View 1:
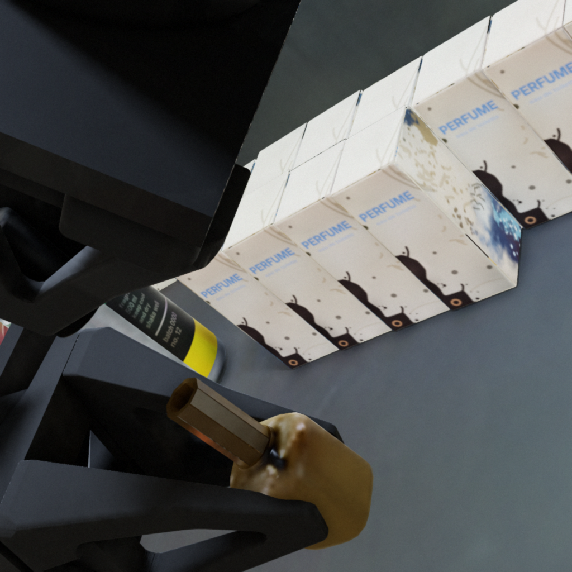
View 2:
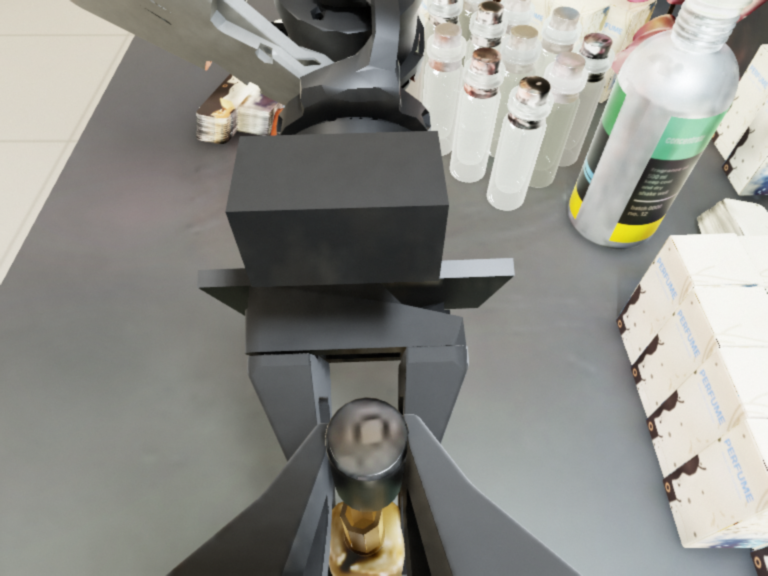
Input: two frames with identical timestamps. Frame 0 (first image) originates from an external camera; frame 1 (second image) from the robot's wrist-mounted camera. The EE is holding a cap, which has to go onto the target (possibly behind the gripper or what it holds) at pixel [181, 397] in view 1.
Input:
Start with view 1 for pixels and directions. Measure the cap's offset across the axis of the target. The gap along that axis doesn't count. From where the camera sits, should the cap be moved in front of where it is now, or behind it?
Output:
in front
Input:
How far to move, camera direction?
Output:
1.2 mm toward the camera.
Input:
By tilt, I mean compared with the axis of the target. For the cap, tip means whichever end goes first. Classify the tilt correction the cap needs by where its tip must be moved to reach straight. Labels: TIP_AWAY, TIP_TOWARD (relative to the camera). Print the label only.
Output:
TIP_TOWARD
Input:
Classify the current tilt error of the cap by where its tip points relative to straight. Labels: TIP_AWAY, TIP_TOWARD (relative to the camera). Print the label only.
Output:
TIP_AWAY
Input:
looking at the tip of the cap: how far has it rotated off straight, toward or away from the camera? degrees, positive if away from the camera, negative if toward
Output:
+2°
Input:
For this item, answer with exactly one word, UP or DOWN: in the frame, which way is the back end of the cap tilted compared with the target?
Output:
UP
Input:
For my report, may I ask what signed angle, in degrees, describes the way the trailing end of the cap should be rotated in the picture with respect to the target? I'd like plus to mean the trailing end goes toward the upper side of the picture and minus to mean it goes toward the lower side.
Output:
-3°
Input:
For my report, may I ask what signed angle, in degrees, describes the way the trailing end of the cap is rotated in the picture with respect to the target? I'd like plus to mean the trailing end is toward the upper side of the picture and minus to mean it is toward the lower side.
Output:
+3°
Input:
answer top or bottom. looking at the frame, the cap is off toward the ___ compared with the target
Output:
top
